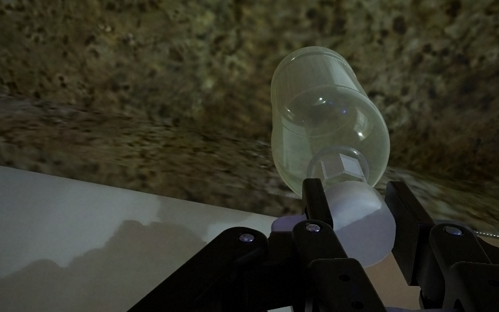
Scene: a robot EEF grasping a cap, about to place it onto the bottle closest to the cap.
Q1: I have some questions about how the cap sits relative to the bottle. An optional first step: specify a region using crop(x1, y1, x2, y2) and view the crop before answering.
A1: crop(300, 130, 420, 250)
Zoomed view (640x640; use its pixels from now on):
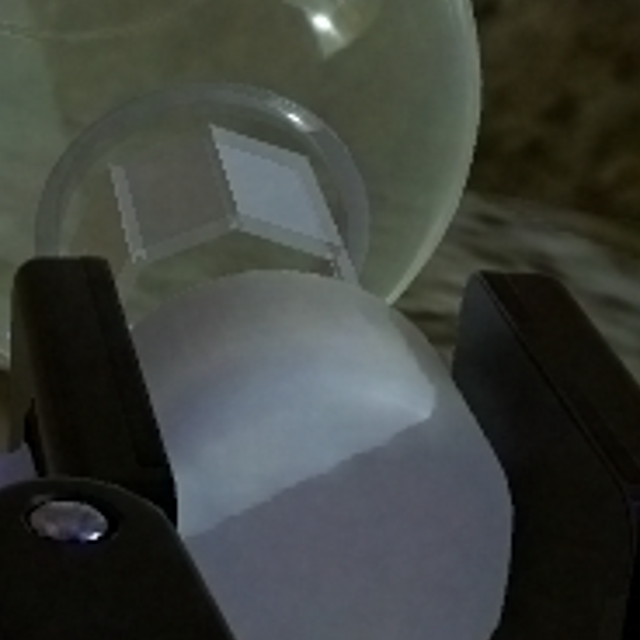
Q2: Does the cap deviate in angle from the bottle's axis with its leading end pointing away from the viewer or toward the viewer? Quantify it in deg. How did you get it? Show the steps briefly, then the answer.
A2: If it were straight, the cap would be seen about 35° from end-on
It's seen about 26° from end-on
Its back end leans 35 - 26 = 9° toward the viewer, so its leading end points away from the viewer
Answer: 9 degrees away
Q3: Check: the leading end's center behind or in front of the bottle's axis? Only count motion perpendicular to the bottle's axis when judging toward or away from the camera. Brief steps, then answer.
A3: Leading end at [267, 447], bottle at [232, 341]
Gap along the axis ≈ 12.8 mm
Pushed straight on, it lands at [240, 357]
Its miss has a component of 17.3 px away from the viewer
Scale that way ≈ 10.87 px/mm
Offset = 17.3 / 10.87 = 1.6 mm
Answer: Behind
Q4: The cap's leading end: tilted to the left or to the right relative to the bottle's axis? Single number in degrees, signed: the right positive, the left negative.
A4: -2
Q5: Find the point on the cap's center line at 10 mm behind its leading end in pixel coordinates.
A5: [290, 505]
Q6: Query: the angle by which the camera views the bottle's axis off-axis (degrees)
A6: 32
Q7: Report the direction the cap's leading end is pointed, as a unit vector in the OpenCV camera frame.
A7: [0.05, -0.28, 0.96]
